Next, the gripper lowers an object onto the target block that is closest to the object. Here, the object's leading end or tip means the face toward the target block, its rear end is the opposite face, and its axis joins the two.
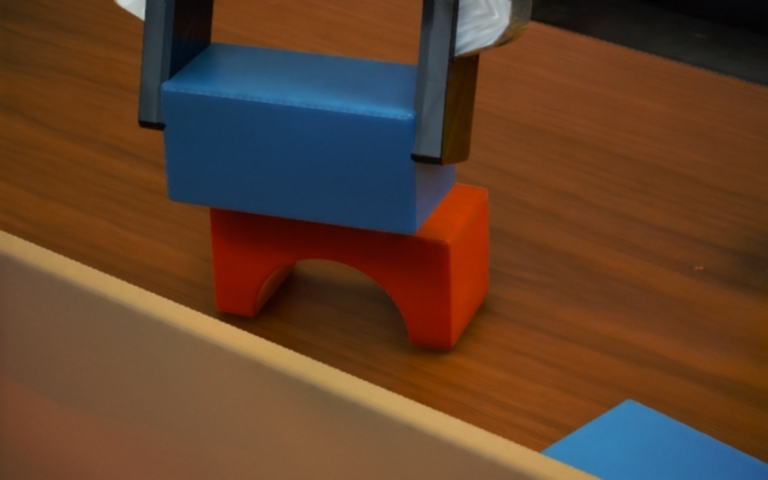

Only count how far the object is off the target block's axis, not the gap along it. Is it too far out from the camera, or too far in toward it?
Too far in toward the camera, 18.9 mm.
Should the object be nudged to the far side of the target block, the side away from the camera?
Yes
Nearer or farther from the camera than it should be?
nearer
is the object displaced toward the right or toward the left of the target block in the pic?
toward the left
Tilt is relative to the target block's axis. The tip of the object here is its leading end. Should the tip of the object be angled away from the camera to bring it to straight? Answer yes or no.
yes
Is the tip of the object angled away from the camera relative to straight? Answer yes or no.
no
